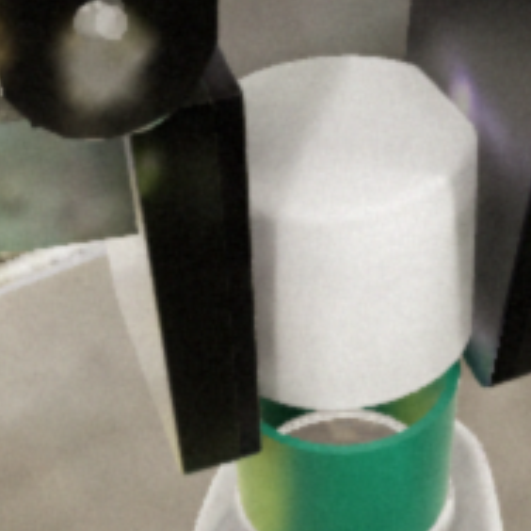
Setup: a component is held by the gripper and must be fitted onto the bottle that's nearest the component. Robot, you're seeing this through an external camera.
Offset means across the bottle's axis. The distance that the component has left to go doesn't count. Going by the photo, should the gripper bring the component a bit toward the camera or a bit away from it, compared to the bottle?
A bit toward the camera, 4.2 mm.
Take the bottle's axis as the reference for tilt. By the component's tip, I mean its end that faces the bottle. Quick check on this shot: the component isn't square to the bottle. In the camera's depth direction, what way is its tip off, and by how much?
Toward the camera, 4°
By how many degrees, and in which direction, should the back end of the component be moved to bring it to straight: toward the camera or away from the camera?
4°, toward the camera
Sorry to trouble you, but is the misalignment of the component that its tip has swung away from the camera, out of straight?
No
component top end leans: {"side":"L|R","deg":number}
{"side":"L","deg":3}
